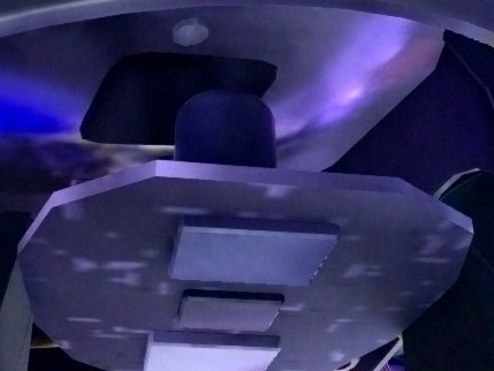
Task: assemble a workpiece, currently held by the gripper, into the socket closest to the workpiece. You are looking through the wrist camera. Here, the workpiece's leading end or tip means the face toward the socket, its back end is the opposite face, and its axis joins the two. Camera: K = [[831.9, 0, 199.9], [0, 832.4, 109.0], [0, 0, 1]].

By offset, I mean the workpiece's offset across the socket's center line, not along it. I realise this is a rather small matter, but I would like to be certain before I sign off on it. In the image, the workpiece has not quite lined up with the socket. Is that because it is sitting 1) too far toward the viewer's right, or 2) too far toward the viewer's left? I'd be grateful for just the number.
1

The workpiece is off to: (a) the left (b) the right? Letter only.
b

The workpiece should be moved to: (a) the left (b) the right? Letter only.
a

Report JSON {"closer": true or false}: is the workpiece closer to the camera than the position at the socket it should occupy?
{"closer": false}

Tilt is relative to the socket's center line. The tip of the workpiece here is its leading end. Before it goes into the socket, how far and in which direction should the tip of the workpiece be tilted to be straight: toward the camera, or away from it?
2° toward the camera

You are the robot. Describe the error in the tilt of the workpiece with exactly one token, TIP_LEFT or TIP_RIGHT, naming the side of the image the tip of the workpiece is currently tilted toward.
TIP_RIGHT

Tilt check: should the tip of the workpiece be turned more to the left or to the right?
left
